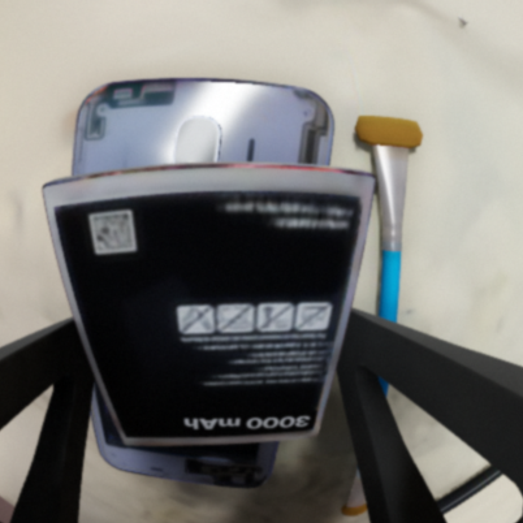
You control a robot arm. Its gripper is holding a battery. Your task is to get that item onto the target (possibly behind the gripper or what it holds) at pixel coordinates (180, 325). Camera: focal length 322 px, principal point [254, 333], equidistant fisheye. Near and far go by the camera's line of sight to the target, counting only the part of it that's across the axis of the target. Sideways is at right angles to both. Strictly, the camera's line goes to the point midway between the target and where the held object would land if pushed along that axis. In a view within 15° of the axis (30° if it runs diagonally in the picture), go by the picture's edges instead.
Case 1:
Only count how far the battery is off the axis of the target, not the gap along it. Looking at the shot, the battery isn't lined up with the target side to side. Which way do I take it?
Left
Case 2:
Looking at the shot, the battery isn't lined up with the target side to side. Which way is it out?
Right
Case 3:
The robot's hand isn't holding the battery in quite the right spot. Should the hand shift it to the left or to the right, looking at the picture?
It should shift it to the left.
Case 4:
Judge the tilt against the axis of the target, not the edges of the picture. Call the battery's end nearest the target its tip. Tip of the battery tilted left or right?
Left
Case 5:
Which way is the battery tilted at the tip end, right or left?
Left
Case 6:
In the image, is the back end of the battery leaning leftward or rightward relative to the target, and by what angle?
Rightward, 11°
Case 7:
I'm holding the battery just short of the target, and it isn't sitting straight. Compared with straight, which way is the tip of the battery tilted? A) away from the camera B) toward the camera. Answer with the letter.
B
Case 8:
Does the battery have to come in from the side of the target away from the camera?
No
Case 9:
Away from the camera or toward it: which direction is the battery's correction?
Away from the camera.
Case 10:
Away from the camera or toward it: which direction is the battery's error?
Toward the camera.
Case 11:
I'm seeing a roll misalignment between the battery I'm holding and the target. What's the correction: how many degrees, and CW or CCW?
5° CW
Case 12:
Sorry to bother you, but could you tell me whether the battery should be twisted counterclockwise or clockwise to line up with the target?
Clockwise
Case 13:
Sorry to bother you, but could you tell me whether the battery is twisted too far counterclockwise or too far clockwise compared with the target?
Counterclockwise
